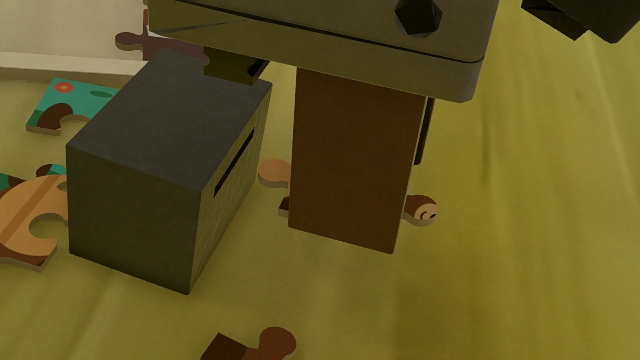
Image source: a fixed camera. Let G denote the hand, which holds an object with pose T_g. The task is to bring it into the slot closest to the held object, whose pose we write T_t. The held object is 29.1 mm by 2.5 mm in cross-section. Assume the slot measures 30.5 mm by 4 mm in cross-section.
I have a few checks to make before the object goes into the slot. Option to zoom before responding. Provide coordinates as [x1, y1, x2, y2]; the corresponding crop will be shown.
[140, 0, 440, 300]
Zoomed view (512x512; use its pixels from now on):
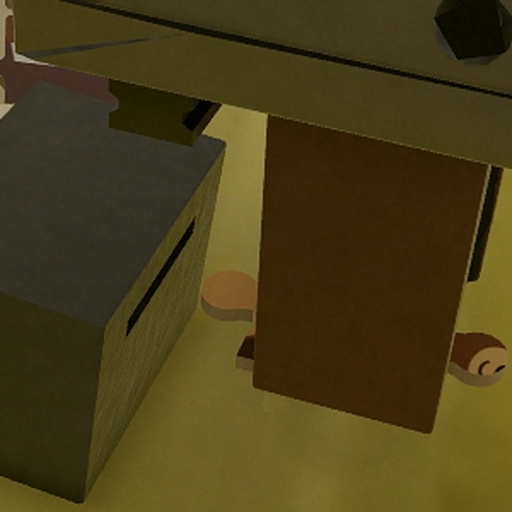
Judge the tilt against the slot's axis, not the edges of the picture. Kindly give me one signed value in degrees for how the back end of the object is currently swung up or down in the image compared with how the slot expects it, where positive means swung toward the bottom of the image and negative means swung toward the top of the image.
-4°
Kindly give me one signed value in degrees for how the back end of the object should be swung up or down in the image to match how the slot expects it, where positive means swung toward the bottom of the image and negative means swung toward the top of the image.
+4°
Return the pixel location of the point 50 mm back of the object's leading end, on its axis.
(506, 366)
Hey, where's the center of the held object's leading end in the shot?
(202, 288)
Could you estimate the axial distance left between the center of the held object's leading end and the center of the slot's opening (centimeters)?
0.70 cm
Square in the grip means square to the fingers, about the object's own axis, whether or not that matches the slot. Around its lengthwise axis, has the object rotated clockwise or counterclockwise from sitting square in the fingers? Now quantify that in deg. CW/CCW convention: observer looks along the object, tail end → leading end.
counterclockwise, 1 degree
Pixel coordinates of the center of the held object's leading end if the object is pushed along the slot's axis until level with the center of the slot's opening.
(162, 274)
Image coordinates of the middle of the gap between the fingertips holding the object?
(376, 317)
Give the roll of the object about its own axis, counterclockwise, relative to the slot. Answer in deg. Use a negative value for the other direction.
+1
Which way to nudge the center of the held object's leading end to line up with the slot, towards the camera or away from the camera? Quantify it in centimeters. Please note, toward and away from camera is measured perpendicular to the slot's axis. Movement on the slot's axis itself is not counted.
towards, 0.04 cm
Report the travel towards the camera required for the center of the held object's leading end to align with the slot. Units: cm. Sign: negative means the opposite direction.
+0.04
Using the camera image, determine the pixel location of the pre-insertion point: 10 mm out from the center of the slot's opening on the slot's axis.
(220, 293)
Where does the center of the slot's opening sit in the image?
(162, 273)
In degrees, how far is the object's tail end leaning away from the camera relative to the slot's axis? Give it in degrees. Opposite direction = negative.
-4
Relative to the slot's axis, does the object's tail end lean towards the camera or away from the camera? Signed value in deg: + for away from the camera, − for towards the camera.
-4
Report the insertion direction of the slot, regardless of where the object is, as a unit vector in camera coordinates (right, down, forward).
[-0.94, -0.32, 0.09]
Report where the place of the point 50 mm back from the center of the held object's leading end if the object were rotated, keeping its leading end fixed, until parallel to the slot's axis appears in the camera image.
(498, 389)
